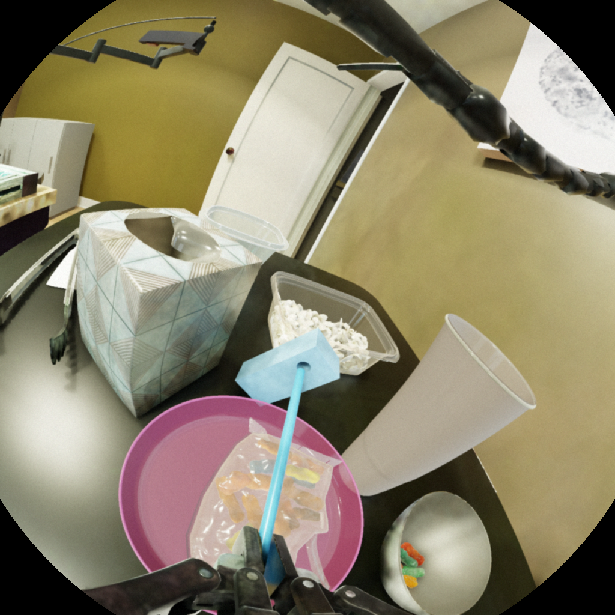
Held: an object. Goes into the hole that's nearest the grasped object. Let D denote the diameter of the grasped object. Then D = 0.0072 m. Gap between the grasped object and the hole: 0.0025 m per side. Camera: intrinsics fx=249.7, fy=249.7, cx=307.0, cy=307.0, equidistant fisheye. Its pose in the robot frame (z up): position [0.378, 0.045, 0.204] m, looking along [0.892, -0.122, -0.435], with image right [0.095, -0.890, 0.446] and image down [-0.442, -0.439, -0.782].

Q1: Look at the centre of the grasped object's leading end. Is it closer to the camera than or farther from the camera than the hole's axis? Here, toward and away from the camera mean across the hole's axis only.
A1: farther

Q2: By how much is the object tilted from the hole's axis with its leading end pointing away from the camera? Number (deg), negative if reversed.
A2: -3

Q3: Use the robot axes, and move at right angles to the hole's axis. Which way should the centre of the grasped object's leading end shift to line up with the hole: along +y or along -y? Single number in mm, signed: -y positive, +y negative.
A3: 0.7

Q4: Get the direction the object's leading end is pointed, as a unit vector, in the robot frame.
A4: [1.00, 0.00, 0.05]

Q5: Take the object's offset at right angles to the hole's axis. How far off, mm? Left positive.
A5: 1.6 mm

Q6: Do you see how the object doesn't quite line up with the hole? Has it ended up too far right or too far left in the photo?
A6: It's ended up too far left.

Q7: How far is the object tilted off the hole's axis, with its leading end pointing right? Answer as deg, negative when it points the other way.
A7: 1
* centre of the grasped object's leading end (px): (301, 370)
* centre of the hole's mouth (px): (303, 367)
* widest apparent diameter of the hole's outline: 14 px
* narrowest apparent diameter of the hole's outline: 11 px
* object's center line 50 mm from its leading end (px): (291, 417)
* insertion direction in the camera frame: [0.10, -0.44, 0.89]
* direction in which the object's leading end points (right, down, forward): [0.12, -0.48, 0.87]
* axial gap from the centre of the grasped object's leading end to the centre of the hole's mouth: 1.7 mm
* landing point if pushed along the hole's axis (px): (301, 369)
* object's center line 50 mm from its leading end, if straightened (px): (292, 415)
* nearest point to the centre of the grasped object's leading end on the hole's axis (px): (303, 368)
